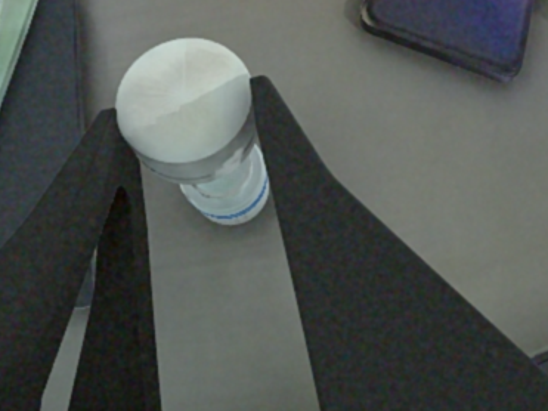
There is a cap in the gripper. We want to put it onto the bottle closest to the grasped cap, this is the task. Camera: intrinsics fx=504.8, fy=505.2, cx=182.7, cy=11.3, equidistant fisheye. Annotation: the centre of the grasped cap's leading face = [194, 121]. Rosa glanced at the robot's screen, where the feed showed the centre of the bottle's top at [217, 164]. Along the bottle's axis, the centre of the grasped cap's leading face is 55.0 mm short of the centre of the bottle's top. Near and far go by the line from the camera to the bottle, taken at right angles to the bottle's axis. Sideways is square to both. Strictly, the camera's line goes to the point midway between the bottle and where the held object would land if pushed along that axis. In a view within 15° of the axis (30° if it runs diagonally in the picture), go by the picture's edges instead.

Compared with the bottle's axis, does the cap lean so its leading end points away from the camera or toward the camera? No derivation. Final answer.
toward
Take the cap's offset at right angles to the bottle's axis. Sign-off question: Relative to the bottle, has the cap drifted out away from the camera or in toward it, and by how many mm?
In toward the camera, 6.2 mm
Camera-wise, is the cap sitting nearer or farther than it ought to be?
nearer
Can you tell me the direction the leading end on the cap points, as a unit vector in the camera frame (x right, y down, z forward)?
[0.22, 0.58, 0.79]
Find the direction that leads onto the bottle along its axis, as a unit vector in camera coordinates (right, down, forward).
[0.21, 0.52, 0.83]
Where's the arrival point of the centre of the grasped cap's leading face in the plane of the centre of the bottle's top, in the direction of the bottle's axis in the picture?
[227, 179]
